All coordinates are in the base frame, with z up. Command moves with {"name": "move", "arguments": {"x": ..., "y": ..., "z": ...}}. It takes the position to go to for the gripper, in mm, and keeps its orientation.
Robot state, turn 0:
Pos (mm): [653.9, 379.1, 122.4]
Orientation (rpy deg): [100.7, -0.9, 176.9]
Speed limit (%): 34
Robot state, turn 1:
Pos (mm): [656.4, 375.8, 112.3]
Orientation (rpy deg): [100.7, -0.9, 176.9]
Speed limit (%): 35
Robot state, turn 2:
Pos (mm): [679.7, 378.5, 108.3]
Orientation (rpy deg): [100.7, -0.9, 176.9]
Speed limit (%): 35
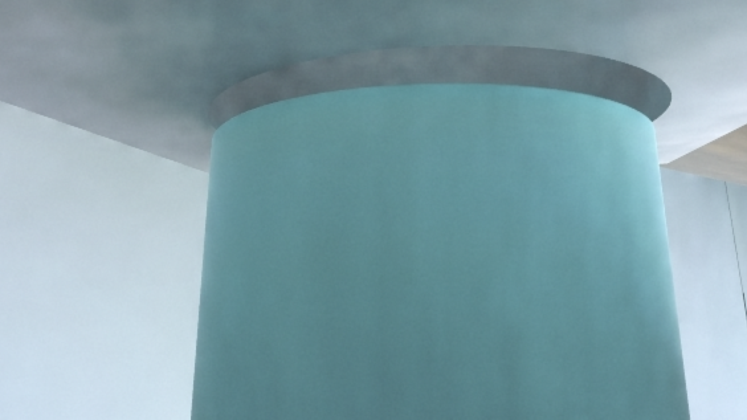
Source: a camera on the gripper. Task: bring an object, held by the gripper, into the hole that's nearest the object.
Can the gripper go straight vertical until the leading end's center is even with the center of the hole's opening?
{"name": "move", "arguments": {"x": 679.7, "y": 378.5, "z": 105.5}}

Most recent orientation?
[100.7, -0.9, 176.9]

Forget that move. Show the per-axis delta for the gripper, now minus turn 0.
[25.8, -0.6, -14.1]
